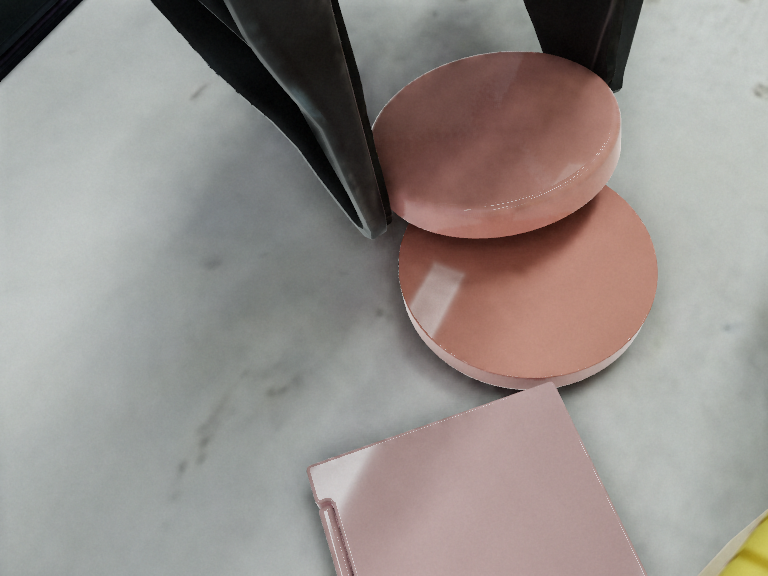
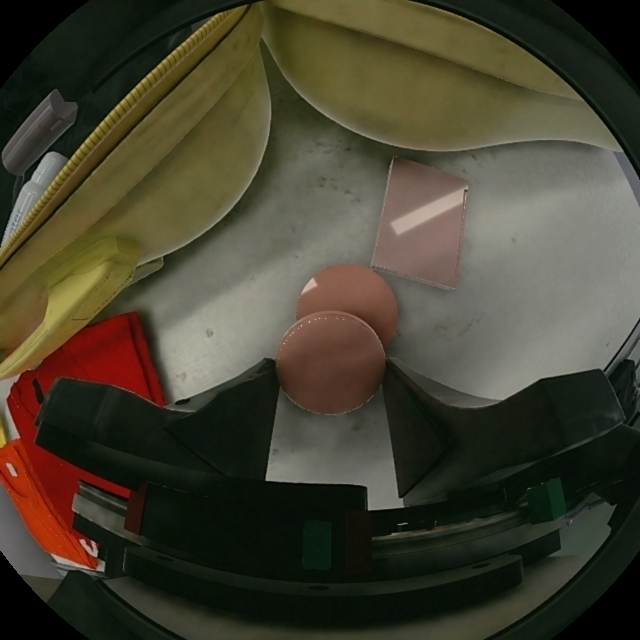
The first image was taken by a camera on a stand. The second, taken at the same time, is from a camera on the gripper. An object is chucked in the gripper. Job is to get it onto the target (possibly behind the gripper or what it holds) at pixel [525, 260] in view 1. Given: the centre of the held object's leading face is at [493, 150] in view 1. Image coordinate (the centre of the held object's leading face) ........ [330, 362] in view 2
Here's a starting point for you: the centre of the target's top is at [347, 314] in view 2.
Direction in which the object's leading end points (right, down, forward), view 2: [0.02, -0.25, 0.97]
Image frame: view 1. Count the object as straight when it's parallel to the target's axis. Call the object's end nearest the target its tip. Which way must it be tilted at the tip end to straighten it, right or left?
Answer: left
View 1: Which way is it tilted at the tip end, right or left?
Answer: right
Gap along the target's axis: 6 mm
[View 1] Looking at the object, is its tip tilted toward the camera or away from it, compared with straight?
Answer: toward
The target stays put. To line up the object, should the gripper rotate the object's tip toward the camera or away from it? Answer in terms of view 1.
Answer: Rotate the tip 10° away from the camera.
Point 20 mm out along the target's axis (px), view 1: [532, 207]
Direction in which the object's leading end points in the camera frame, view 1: [0.21, 0.65, 0.73]
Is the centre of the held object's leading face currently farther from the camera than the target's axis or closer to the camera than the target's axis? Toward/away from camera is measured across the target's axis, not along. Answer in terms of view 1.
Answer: Farther
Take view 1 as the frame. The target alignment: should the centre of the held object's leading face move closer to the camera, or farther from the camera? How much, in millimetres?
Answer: 25 mm closer
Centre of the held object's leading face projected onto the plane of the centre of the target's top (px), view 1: [492, 167]
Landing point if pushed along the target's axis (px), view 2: [330, 360]
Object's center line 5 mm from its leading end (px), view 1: [491, 133]
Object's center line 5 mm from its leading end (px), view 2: [330, 366]
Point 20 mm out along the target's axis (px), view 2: [350, 315]
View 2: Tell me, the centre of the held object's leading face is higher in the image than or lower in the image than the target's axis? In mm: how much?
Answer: 25 mm lower
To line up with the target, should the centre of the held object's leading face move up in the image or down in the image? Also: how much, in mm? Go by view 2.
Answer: 25 mm up
